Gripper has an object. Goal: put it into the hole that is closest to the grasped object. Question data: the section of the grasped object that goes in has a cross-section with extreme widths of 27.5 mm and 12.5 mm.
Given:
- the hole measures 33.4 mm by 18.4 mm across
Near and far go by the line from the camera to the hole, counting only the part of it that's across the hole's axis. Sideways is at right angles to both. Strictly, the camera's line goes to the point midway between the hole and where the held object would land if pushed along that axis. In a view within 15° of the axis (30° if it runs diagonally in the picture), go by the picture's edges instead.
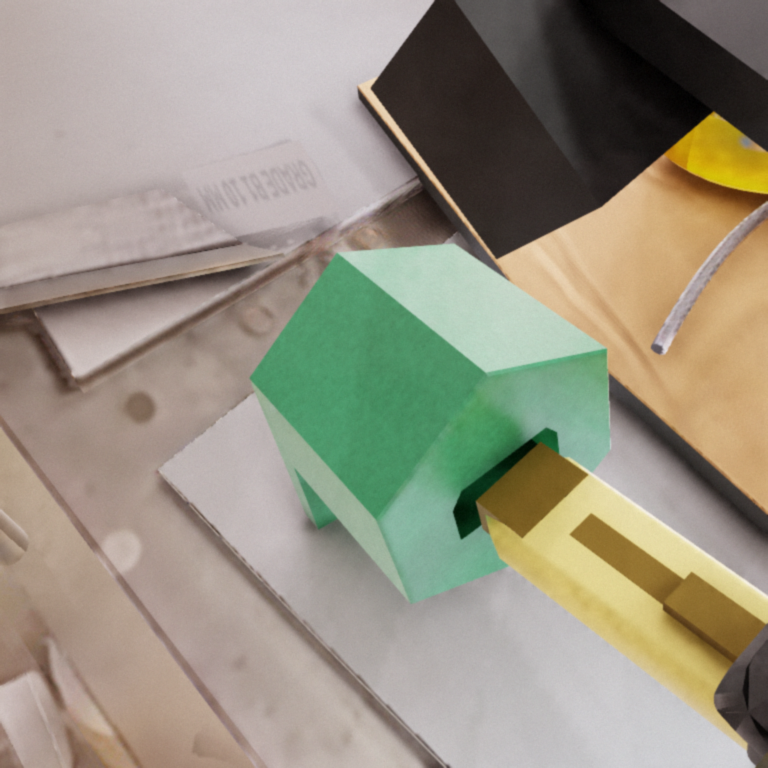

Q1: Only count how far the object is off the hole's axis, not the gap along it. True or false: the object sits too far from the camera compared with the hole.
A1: False
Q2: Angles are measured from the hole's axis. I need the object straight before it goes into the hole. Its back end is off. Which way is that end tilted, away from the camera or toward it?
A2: Away from the camera.
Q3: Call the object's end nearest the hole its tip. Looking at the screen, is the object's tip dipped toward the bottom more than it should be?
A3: Yes
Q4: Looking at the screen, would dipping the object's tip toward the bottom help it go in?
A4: No
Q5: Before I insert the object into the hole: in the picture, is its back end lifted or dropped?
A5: Lifted
